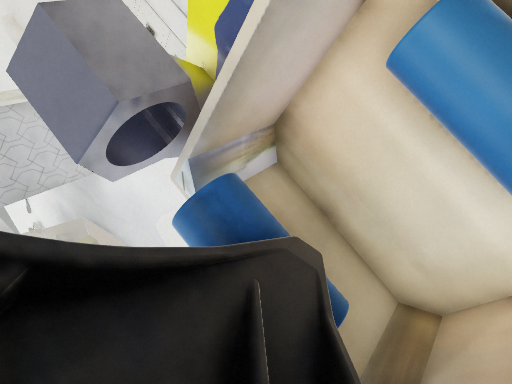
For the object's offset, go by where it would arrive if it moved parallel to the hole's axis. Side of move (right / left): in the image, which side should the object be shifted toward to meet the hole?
Left

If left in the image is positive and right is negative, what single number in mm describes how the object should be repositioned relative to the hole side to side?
+1 mm

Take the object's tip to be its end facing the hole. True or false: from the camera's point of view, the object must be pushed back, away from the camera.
False

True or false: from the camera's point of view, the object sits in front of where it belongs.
False
